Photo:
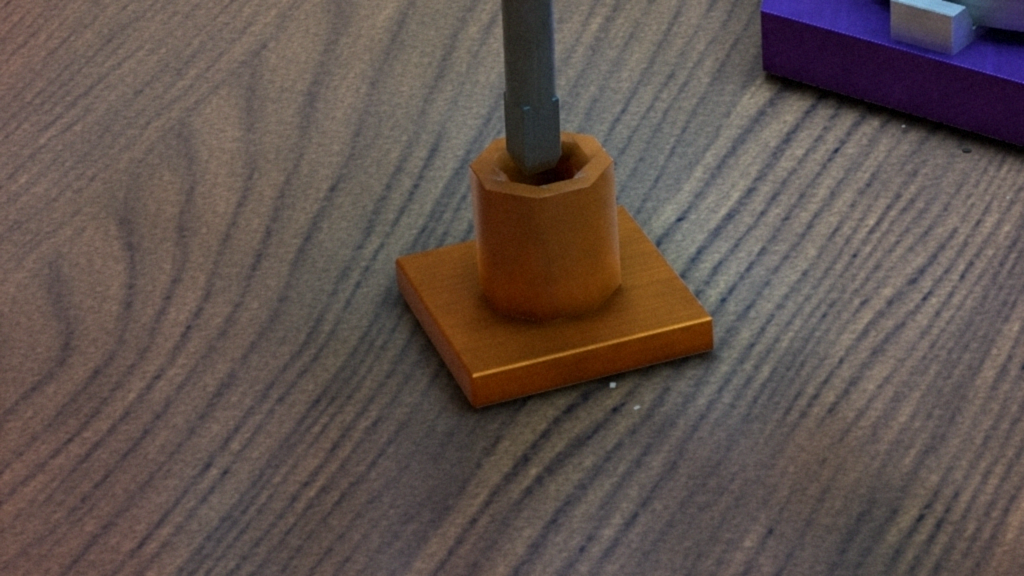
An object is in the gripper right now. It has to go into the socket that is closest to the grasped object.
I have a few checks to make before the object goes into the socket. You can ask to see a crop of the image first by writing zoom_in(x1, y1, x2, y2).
zoom_in(460, 60, 650, 250)
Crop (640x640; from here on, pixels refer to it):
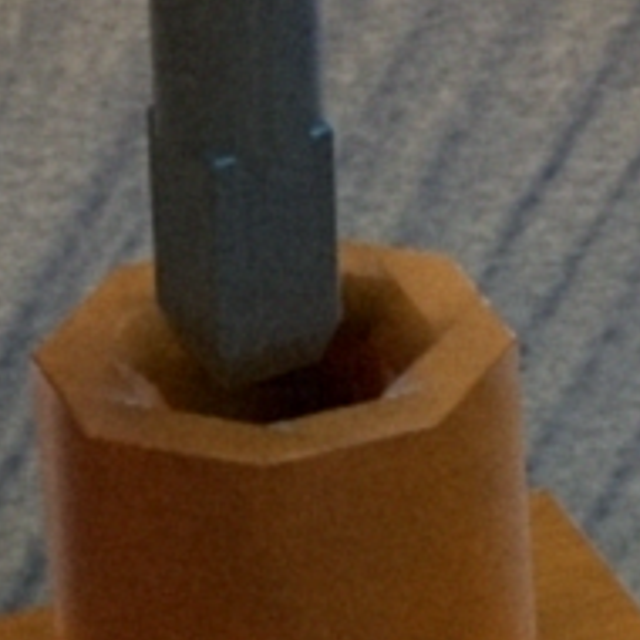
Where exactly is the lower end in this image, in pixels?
(250, 355)
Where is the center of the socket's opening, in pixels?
(273, 343)
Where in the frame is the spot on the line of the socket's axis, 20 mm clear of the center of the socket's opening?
(249, 34)
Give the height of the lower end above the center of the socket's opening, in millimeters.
1.1 mm
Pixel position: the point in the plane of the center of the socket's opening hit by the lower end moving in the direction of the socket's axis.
(251, 371)
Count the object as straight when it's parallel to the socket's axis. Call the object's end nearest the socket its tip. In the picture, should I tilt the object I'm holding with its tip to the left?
No
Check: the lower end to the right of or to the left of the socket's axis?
Left
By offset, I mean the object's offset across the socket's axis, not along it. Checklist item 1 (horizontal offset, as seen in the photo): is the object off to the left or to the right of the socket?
Left
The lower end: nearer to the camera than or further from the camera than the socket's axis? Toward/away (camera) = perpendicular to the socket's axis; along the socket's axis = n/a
Nearer
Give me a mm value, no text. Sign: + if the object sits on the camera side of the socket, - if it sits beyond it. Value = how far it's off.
3.1
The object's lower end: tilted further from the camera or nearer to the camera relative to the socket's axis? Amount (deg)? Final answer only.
Further, 3.4°
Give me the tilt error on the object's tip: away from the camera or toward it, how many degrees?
Away from the camera, 3.4°
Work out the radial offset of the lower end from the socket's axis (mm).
3.4 mm
